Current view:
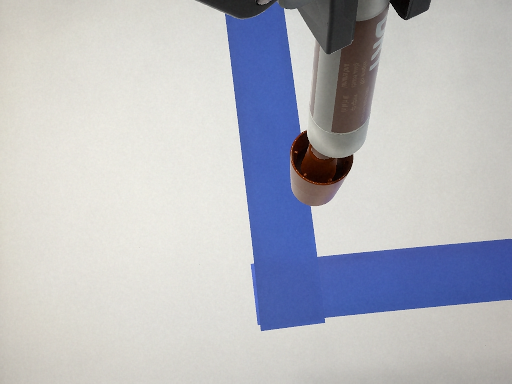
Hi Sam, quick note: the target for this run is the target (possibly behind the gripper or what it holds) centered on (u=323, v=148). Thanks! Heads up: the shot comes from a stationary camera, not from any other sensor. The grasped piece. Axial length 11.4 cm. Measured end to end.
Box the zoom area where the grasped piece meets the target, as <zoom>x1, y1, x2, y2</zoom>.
<zoom>290, 90, 390, 190</zoom>
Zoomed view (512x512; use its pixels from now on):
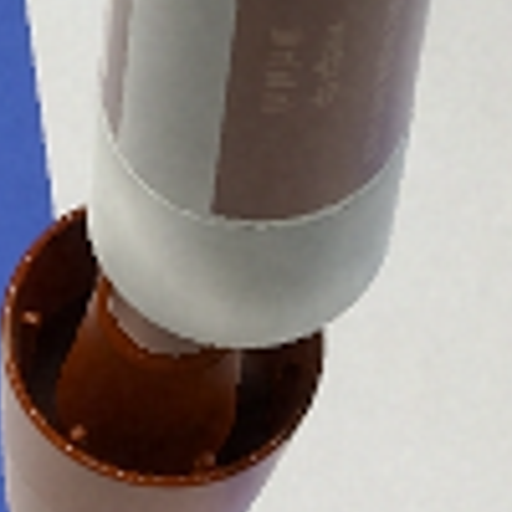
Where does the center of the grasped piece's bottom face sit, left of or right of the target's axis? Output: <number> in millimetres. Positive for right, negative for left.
+2.3
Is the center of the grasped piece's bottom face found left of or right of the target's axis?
right
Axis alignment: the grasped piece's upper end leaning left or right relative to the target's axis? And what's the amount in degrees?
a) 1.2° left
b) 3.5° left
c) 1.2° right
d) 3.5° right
b
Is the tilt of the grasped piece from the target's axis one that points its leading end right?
yes
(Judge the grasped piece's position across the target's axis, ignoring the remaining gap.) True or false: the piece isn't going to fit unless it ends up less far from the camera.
True
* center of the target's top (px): (172, 299)
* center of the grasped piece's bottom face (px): (239, 210)
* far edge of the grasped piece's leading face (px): (276, 76)
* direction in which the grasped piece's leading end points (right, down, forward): [-0.01, 0.39, 0.92]
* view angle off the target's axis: 24.6°
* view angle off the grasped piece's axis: 25.3°
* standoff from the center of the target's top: 3.4 mm
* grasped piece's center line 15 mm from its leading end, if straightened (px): (270, 99)
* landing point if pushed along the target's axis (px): (232, 234)
